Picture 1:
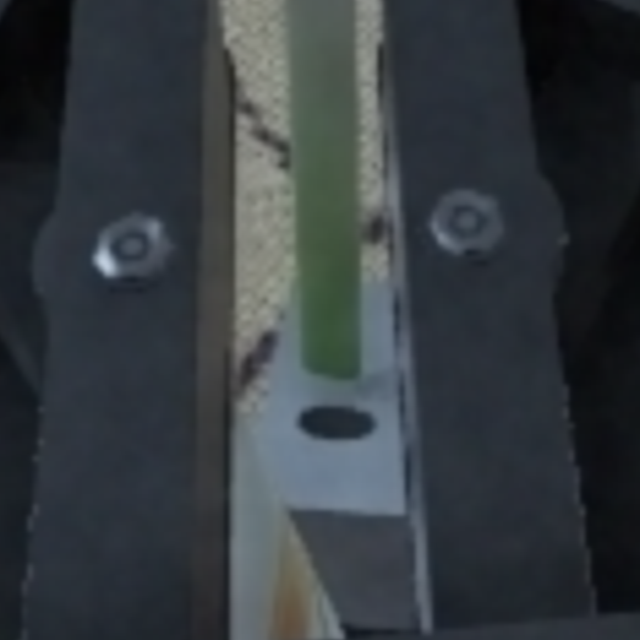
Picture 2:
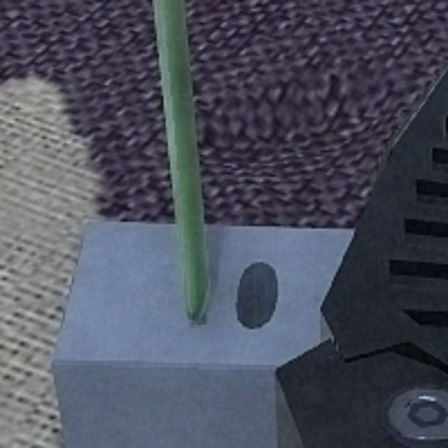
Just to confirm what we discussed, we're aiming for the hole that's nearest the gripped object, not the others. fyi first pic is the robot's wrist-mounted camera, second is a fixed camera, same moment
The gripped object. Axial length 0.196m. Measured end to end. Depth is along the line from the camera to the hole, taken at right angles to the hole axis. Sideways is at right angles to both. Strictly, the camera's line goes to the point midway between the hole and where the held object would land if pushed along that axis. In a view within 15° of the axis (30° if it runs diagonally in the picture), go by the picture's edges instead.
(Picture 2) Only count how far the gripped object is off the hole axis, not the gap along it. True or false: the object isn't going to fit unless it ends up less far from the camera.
False
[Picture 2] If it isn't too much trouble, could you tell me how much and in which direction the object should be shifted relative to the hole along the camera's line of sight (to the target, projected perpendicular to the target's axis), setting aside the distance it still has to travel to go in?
1 mm away from the camera
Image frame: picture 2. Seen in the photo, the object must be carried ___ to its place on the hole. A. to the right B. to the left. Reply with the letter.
A
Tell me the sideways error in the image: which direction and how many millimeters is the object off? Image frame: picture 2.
Left, 7 mm
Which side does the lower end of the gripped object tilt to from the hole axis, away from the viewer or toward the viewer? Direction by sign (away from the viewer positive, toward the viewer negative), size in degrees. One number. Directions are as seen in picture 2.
-11
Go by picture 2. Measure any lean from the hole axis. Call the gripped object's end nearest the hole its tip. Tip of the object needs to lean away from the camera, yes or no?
Yes
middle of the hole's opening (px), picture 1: (336, 423)
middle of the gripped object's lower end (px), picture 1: (330, 373)
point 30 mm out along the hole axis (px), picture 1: (284, 313)
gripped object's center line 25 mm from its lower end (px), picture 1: (326, 275)
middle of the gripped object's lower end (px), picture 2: (198, 299)
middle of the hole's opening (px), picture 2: (257, 294)
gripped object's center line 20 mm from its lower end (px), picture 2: (182, 135)
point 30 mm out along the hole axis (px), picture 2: (252, 70)
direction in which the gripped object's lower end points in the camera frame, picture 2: [0.00, 0.85, 0.52]
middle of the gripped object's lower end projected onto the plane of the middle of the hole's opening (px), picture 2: (198, 305)
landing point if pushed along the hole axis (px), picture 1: (332, 376)
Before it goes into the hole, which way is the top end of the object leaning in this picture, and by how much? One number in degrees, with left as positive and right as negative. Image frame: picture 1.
-11°
